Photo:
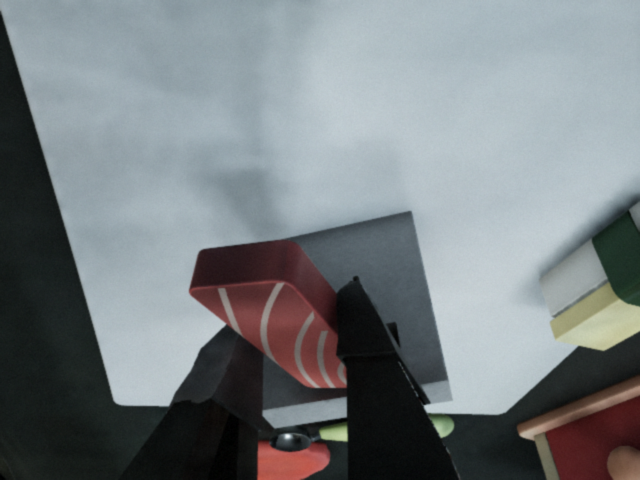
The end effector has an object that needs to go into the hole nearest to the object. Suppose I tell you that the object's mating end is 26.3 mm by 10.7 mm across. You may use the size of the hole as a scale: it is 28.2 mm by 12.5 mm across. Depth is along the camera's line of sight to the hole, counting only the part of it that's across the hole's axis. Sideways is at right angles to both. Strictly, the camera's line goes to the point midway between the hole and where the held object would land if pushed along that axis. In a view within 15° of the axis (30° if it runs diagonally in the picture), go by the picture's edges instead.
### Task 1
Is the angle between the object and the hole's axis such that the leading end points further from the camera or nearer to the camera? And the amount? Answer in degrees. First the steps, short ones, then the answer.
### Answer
Leading end at (346, 372)
50 mm back along its center line: (284, 310)
If it were straight, that would be at (301, 290)
The difference has a component of 9.3 px nearer to the camera
At about 3.07 px/mm, that's 9.3 / 3.07 = 3.0 mm
Its tail end leans asin(3.0 / 50) = 3° that way, so its leading end points further from the camera
Final answer: 3° further
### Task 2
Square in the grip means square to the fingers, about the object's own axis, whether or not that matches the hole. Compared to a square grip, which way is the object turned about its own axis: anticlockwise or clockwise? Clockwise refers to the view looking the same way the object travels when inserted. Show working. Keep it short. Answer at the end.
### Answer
Across its leading end, its midline runs from (344, 388) to (347, 356)
Square in the fingers, that would run from (347, 388) to (344, 357)
So it's rolled about 10° clockwise
Final answer: Clockwise
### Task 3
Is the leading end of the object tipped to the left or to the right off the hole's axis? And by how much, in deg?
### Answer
7° right
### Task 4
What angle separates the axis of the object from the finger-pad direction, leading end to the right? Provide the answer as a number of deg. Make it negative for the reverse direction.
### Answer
1
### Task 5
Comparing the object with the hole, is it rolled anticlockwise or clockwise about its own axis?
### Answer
Clockwise
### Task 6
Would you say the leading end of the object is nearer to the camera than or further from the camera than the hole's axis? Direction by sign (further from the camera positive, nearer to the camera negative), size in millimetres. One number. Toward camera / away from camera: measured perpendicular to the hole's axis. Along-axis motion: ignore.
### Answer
-9.8
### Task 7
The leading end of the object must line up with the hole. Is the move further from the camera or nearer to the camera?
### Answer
Further
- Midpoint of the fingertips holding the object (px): (298, 301)
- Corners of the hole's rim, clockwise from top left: (319, 335), (396, 321), (401, 353), (320, 367)
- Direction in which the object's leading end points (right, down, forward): [0.36, 0.51, 0.78]
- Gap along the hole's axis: 4.6 mm
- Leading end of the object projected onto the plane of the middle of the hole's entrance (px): (349, 378)
